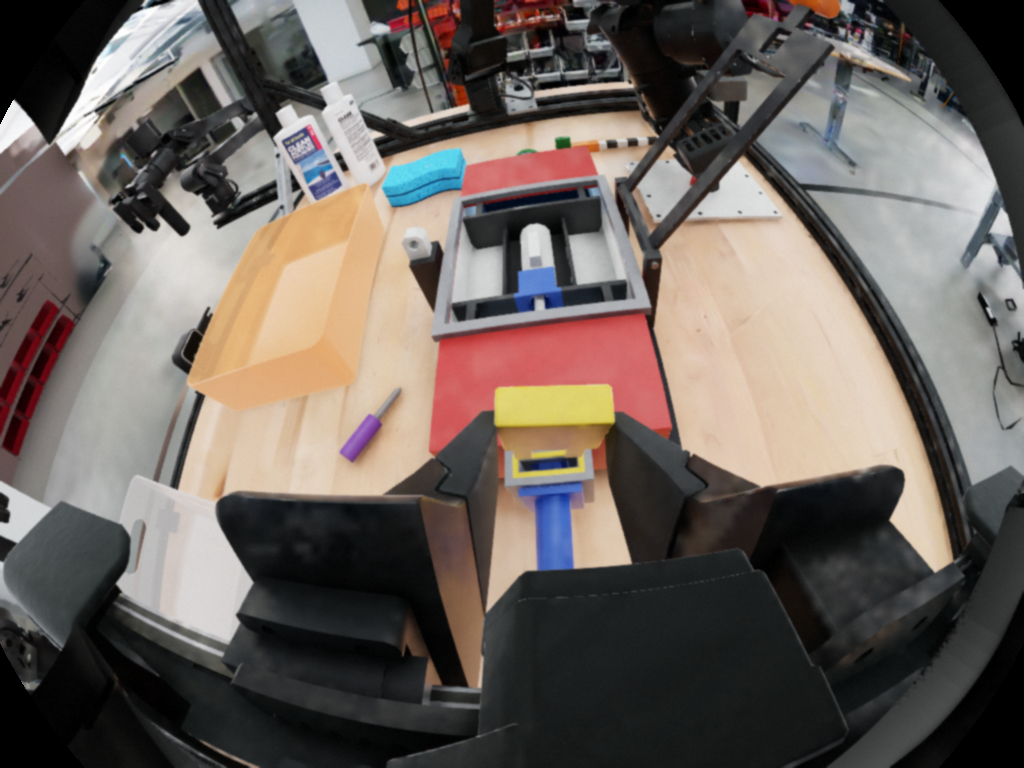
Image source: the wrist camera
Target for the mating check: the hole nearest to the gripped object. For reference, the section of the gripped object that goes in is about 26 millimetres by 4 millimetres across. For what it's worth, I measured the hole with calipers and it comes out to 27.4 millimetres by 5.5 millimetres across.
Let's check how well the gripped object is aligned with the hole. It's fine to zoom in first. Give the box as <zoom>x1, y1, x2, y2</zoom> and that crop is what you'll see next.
<zoom>460, 320, 670, 530</zoom>
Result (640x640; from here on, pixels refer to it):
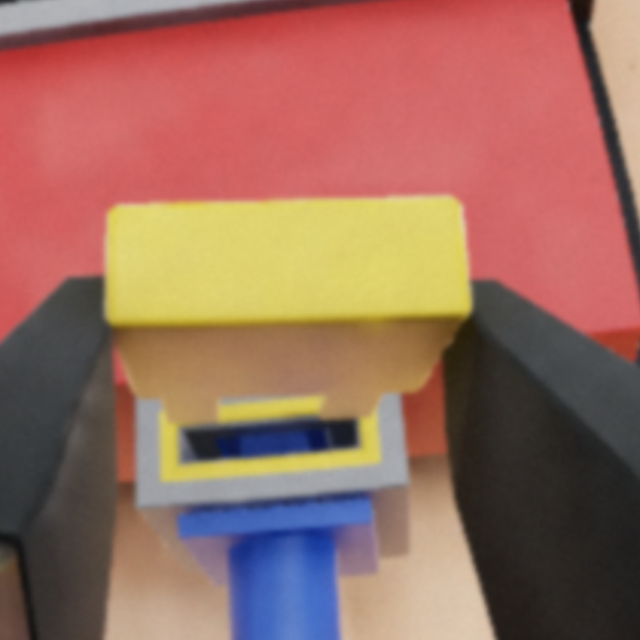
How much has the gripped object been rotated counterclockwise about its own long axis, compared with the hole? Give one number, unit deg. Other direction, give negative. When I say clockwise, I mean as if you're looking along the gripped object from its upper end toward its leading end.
-2
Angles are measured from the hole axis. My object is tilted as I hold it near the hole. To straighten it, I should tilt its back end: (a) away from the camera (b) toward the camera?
a
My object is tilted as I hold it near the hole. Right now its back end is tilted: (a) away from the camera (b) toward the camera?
b
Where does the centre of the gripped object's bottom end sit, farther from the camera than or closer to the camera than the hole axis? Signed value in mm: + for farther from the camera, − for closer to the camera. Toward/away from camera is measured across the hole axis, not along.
-7.9
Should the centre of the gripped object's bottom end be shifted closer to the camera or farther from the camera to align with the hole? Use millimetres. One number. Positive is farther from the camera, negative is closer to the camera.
7.9
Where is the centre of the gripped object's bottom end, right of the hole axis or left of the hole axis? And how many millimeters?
1.1 mm right
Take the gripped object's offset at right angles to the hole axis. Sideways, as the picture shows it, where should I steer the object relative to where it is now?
Further left
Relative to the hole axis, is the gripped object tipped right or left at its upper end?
Right
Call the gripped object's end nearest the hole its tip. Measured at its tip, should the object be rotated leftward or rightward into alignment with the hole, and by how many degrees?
Rightward, 5°
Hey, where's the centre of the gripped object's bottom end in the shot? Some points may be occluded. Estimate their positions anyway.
(268, 412)
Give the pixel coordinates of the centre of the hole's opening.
(268, 436)
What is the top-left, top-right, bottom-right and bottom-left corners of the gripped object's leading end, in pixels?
(173, 404), (361, 399), (362, 418), (173, 423)
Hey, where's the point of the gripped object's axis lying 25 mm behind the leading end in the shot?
(274, 365)
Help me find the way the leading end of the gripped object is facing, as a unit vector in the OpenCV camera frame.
[0.06, 0.38, 0.92]
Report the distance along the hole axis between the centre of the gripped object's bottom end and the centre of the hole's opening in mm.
29.7 mm
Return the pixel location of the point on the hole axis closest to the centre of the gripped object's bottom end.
(242, 362)
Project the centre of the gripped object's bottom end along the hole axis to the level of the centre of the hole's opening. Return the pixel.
(290, 480)
